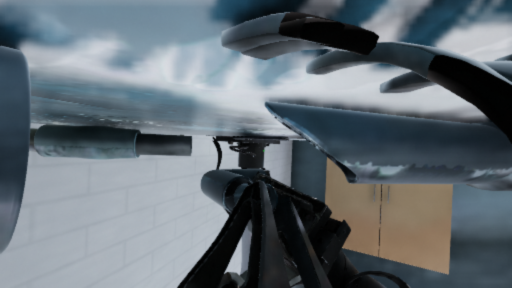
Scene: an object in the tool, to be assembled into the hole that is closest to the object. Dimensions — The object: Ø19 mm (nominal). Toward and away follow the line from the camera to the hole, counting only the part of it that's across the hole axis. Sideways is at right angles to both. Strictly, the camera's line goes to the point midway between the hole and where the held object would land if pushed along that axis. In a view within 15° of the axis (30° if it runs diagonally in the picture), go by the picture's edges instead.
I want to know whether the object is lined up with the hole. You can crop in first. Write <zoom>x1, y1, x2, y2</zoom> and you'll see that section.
<zoom>180, 140, 280, 240</zoom>
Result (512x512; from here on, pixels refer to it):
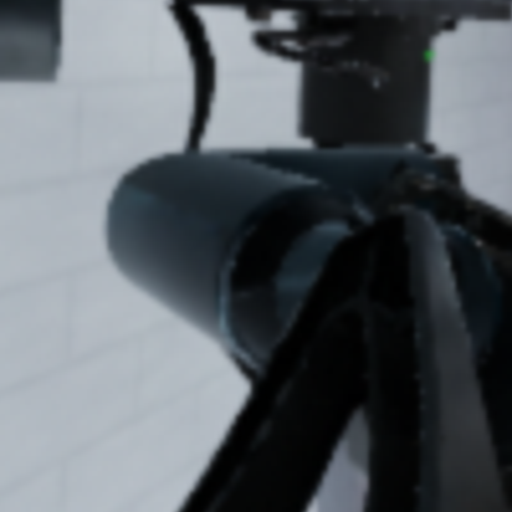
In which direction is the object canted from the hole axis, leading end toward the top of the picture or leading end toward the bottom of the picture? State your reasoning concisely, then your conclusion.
Leading end at (330, 292)
10 mm back along its center line: (374, 296)
If it were straight, that would be at (366, 309)
The difference has a component of 15.4 px toward the top of the picture
At about 7.74 px/mm, that's 15.4 / 7.74 = 2.0 mm
Its tail end leans asin(2.0 / 10) = 12° that way, so its leading end points toward the bottom of the picture
So: Down
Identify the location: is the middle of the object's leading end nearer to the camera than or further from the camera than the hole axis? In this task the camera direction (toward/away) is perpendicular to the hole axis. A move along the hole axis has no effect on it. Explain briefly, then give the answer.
Leading end at (330, 292), hole at (308, 282)
Gap along the axis ≈ 3.9 mm
Pushed straight in, it lands at (318, 286)
Its miss has a component of 10.3 px further from the camera
Scale that way ≈ 6.06 px/mm
Offset = 10.3 / 6.06 = 1.7 mm
So: Further
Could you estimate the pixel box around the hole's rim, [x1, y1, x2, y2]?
[229, 198, 381, 368]
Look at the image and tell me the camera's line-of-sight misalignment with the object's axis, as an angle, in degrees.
35 degrees
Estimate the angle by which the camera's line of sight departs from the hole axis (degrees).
30 degrees
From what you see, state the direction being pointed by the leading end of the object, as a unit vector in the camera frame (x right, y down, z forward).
[-0.62, 0.14, 0.77]
